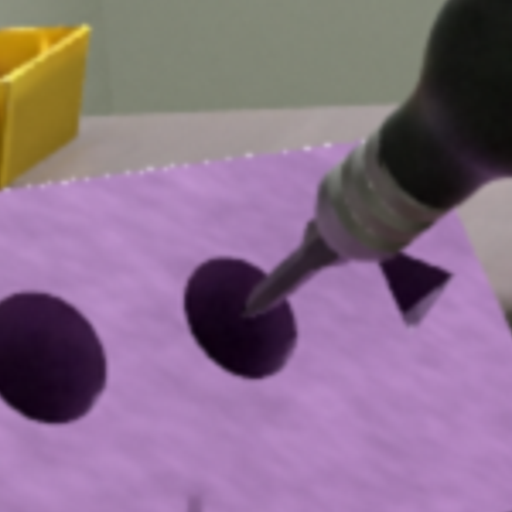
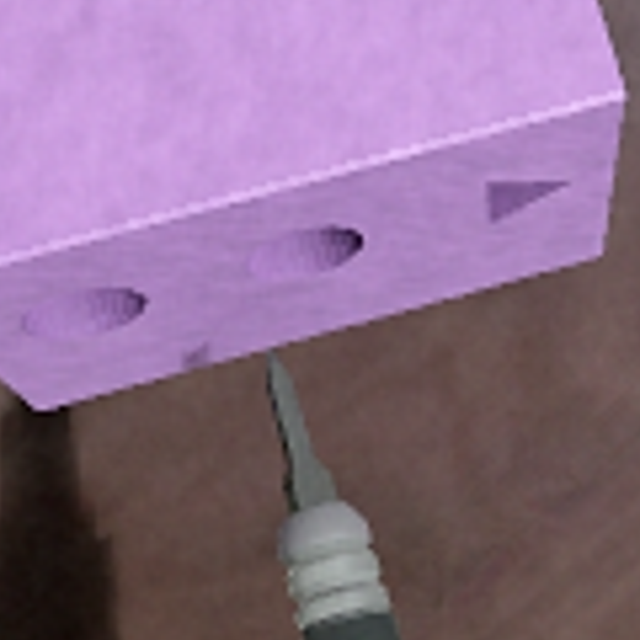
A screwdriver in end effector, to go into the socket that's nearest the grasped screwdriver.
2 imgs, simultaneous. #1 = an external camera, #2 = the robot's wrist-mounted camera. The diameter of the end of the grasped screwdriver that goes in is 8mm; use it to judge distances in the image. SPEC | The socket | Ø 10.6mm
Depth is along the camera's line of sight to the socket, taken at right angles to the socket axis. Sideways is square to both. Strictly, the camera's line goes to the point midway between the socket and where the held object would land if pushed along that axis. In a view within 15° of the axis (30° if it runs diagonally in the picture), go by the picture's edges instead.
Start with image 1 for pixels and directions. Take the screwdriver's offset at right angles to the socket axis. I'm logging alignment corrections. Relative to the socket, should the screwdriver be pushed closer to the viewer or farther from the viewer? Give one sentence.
It should be pushed farther from the viewer.
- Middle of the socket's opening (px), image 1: (241, 317)
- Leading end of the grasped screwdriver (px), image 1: (243, 315)
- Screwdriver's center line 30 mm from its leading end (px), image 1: (467, 123)
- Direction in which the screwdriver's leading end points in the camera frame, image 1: [-0.55, 0.57, 0.61]
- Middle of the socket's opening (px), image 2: (303, 254)
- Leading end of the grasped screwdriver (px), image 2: (269, 349)
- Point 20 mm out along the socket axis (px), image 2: (368, 475)
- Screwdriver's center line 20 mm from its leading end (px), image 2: (332, 570)
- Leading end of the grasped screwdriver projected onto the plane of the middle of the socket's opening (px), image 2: (249, 279)
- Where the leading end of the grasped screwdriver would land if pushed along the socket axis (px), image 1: (200, 351)
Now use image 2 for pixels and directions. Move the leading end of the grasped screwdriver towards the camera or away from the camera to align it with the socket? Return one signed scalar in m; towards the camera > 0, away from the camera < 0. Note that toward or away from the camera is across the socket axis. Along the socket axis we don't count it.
0.0024
